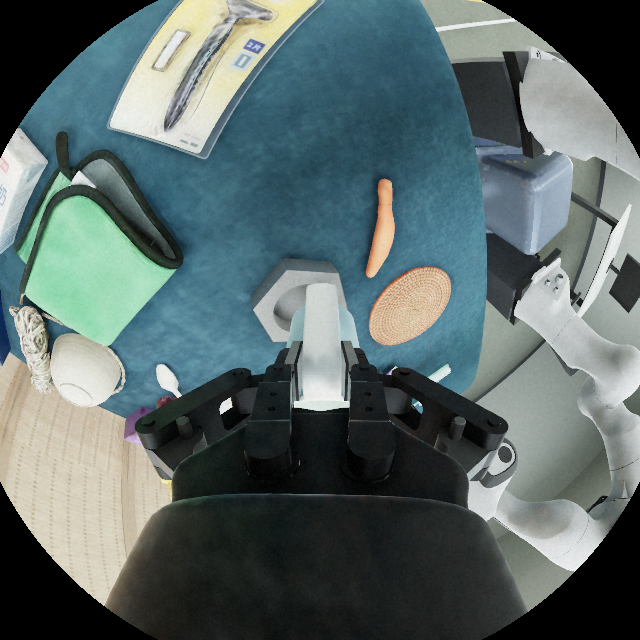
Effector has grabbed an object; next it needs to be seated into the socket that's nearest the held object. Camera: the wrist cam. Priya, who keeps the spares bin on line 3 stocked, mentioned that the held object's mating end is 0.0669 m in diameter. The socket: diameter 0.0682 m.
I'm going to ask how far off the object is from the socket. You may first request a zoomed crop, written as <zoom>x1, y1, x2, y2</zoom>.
<zoom>210, 240, 430, 460</zoom>
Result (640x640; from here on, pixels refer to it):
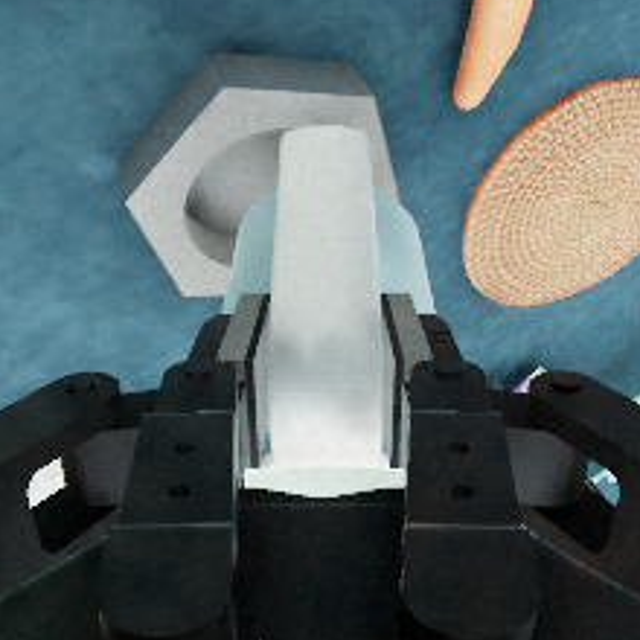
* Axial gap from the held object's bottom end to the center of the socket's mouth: 2.52 cm
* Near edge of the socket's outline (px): [241, 138]
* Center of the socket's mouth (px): [272, 204]
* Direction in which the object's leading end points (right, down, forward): [0.01, -0.73, 0.68]
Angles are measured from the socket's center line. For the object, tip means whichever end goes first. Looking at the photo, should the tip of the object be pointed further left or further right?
It should be pointed further left.
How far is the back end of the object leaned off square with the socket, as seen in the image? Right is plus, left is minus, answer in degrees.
-19°
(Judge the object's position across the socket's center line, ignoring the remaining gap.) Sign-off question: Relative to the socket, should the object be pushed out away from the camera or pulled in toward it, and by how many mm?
In toward the camera, 4.1 mm
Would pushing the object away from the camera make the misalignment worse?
Yes
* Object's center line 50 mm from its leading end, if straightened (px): [378, 346]
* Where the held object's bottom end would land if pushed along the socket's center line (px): [307, 197]
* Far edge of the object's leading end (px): [349, 294]
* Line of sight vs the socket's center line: 42°
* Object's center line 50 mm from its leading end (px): [328, 359]
